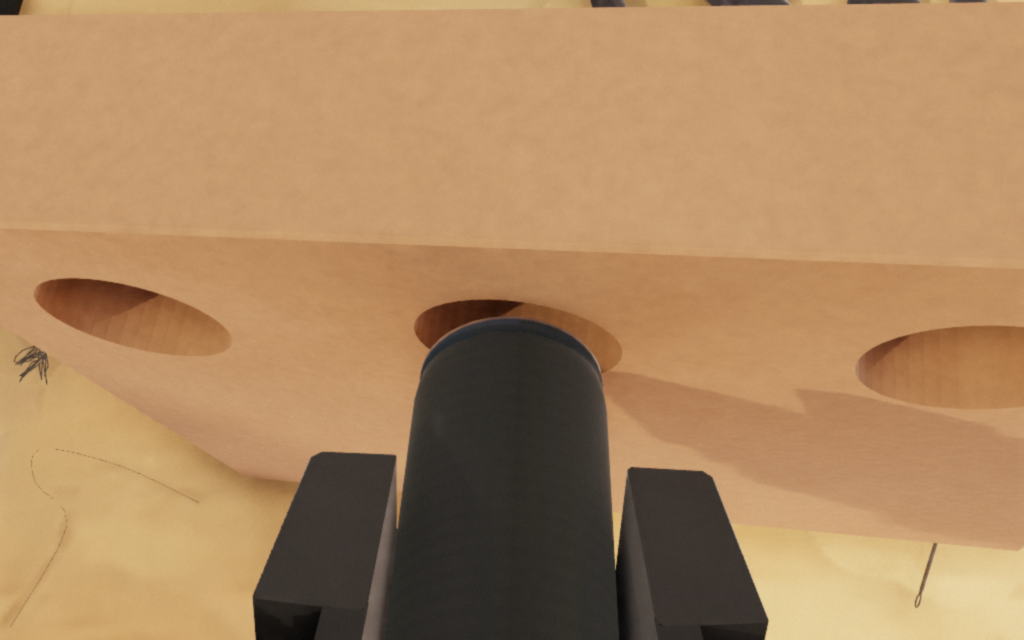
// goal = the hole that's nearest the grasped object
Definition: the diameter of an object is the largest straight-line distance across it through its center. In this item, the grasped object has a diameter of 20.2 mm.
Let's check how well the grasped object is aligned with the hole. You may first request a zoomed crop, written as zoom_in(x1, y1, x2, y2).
zoom_in(170, 50, 760, 640)
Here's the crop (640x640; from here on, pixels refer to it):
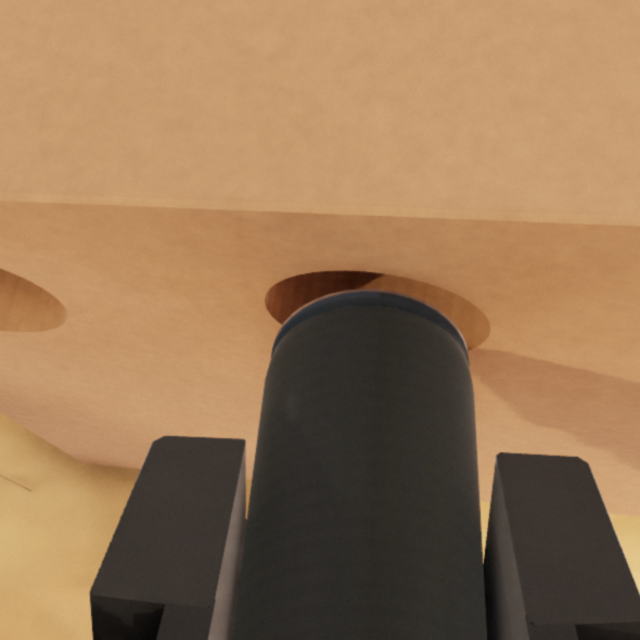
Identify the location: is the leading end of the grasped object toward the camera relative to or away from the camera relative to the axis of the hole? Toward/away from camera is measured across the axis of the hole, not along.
Toward
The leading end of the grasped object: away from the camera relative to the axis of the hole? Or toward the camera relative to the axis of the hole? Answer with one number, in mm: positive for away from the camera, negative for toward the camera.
-1.9
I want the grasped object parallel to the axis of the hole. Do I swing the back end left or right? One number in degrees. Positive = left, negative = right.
4.4
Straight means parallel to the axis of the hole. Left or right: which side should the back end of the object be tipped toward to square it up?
Left
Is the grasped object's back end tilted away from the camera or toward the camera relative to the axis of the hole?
Toward
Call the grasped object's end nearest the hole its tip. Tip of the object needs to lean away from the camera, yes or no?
No
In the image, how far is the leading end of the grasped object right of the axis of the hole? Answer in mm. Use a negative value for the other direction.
-0.1
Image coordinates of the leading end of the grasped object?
(370, 358)
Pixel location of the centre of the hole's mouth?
(377, 318)
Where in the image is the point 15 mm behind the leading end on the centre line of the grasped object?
(365, 482)
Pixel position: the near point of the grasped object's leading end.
(376, 288)
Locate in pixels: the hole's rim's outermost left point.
(264, 302)
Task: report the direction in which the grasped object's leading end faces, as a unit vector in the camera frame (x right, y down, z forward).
[0.03, -0.70, 0.72]
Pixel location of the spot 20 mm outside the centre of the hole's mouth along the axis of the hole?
(349, 511)
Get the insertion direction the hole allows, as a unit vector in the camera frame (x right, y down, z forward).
[0.13, -0.91, 0.38]
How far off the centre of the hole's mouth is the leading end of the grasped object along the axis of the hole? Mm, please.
5.1 mm
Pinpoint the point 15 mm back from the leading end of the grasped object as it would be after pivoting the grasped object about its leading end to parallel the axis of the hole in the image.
(348, 508)
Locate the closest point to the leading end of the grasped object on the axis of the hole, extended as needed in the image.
(370, 365)
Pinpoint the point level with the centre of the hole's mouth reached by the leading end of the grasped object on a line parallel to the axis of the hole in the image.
(376, 311)
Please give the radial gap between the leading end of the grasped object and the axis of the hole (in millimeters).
1.9
